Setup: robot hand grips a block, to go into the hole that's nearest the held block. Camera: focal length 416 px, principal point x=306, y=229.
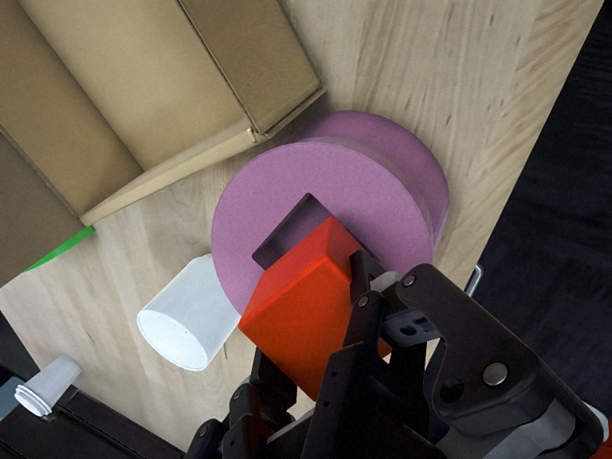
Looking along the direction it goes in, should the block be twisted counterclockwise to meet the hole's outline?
Yes.
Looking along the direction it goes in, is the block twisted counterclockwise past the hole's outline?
No.
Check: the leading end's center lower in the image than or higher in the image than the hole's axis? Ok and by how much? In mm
Lower, 7.3 mm
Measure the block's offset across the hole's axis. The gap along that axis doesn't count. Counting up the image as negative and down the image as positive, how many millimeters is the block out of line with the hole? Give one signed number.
+7.3 mm
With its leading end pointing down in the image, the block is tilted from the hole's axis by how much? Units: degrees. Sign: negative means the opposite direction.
-1.4
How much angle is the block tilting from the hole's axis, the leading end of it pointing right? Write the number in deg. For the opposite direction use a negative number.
-10.7
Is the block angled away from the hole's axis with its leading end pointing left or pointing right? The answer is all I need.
Left
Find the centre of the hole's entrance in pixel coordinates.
x=312, y=258
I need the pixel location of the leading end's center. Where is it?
x=328, y=278
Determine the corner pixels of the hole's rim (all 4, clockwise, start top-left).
x=308, y=191, x=381, y=260, x=316, y=320, x=250, y=256
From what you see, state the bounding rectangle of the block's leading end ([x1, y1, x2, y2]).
[261, 213, 397, 337]
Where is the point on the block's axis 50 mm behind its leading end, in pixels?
x=320, y=330
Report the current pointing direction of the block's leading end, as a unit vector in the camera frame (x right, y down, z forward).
[0.11, -0.32, 0.94]
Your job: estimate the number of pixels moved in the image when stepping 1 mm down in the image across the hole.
1.7
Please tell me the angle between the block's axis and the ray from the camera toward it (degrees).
25.7 degrees
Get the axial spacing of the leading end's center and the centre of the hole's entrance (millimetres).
7.6 mm
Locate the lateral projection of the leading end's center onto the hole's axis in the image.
x=308, y=263
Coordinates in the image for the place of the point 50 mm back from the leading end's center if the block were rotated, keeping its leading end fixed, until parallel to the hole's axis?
x=299, y=325
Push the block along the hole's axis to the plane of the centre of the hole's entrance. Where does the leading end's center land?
x=331, y=273
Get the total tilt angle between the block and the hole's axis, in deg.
10.7 degrees
